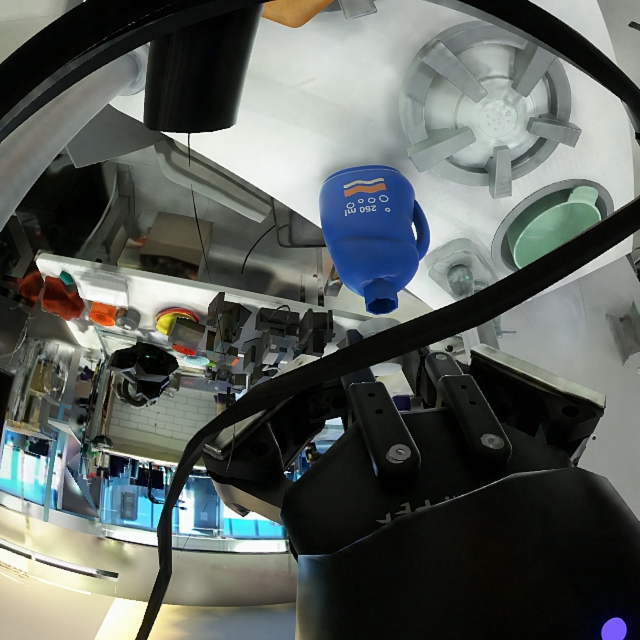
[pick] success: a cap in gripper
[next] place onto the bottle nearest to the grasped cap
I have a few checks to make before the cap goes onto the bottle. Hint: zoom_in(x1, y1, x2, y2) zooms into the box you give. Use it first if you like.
zoom_in(310, 260, 440, 390)
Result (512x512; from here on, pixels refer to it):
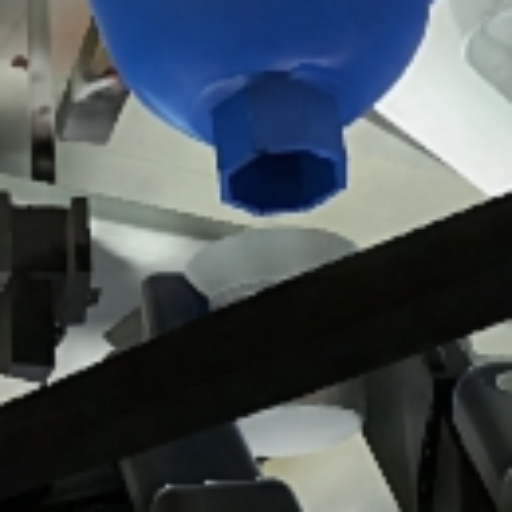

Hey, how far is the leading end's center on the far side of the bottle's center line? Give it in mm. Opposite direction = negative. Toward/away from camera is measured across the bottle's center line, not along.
-4.3

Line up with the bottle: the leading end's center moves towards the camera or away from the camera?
away

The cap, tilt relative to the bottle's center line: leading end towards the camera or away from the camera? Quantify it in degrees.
0 deg
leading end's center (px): (274,269)
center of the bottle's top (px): (283,181)
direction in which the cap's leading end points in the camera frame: [-0.02, -0.87, 0.49]
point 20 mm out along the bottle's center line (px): (301,306)
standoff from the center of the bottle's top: 16.1 mm
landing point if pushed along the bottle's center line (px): (261,169)
